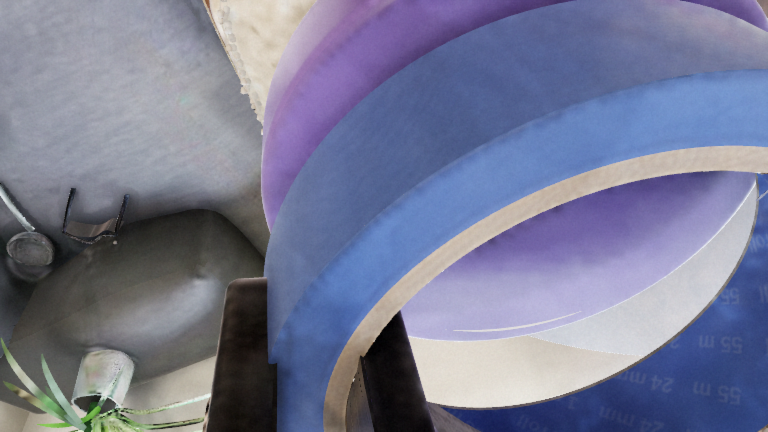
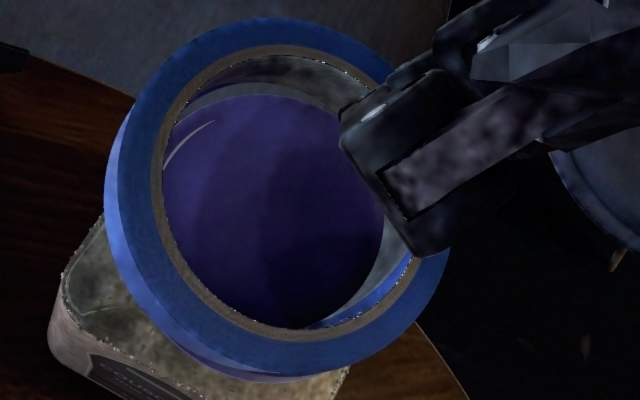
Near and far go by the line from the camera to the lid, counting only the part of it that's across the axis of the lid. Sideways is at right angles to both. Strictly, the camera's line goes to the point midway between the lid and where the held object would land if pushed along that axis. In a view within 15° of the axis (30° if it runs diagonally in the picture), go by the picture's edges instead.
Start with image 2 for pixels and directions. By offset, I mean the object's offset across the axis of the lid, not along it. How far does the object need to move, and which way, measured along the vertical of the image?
2.6 mm toward the bottom
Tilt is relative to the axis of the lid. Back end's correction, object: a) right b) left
b
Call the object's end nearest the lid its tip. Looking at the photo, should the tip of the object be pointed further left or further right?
It should be pointed further right.
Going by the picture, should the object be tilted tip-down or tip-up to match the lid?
tip-down
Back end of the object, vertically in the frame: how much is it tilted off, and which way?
7°, down
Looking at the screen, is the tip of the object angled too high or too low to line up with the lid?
Too high
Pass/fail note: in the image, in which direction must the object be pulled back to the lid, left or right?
Right
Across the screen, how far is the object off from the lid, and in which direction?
7.9 mm to the left
